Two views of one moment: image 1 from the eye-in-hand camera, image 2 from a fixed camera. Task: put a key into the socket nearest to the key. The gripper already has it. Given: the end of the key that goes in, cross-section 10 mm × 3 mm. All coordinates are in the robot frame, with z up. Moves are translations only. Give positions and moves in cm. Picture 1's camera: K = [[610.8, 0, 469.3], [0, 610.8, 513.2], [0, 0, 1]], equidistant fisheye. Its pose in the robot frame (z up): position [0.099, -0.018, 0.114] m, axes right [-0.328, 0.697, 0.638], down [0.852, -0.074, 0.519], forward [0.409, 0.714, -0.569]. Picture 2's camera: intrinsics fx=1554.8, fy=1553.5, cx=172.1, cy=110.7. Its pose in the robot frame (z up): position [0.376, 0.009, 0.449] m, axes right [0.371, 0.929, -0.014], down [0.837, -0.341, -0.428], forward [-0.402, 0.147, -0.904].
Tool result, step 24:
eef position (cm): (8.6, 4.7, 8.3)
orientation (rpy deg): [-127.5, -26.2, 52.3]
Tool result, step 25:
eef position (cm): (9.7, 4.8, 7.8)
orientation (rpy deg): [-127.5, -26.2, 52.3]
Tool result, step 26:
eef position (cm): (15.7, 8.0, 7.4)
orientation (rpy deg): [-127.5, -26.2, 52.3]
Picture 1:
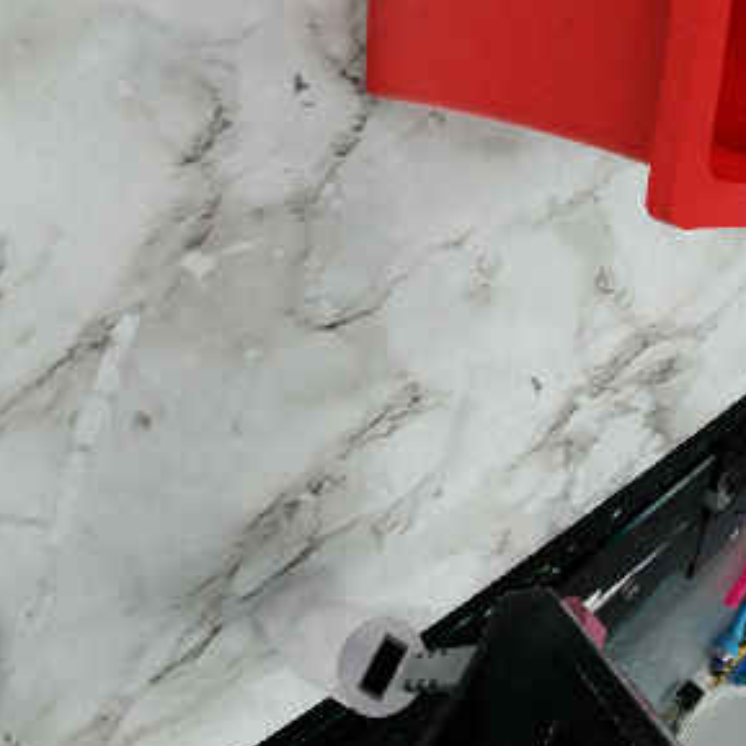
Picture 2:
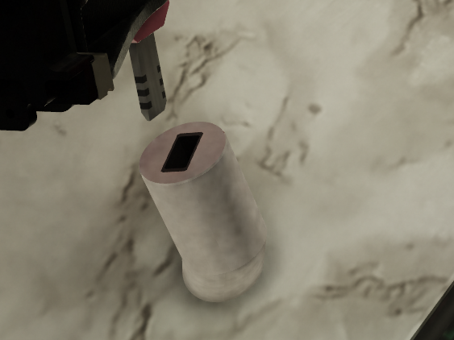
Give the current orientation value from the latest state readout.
[-127.5, -26.2, 52.3]
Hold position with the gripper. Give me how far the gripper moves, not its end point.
(0.0, 0.0, 0.0)
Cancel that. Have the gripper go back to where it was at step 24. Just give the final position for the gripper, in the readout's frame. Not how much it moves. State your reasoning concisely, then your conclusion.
Now at (15.7, 8.0, 7.4)
Move by (-7.1, -3.3, 0.9)
x: 15.7 - 7.1 = 8.6
y: 8.0 - 3.3 = 4.7
z: 7.4 + 0.9 = 8.3
Final answer: (8.6, 4.7, 8.3)
